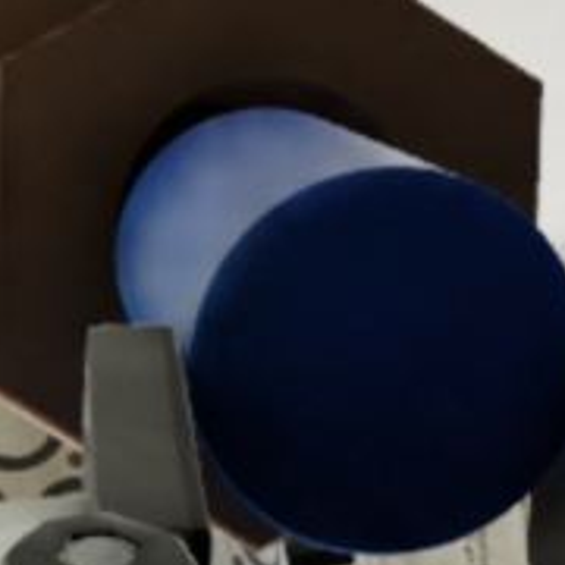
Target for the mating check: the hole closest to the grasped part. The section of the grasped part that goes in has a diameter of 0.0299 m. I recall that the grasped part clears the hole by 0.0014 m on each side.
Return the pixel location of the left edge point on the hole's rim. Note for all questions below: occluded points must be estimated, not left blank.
[115, 232]
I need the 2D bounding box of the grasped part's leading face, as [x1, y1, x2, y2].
[115, 108, 405, 396]
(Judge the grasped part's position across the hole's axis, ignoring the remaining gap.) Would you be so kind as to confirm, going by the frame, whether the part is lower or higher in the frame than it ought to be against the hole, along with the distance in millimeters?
Lower, 2.3 mm
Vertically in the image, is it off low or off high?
Low
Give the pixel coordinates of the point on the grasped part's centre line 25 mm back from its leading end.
[304, 292]
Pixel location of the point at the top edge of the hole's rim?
[270, 76]
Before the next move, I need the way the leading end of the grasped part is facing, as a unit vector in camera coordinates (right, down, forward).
[-0.01, -0.19, 0.98]
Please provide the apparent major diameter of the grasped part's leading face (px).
295
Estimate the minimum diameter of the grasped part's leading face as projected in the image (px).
283
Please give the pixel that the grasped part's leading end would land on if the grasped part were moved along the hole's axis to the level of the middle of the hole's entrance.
[247, 254]
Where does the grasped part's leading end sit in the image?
[260, 254]
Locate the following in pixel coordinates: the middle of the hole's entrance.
[269, 232]
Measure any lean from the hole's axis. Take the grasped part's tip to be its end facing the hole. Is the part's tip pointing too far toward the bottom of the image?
No
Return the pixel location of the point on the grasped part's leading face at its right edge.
[406, 256]
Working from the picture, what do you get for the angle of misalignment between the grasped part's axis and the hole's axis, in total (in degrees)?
10
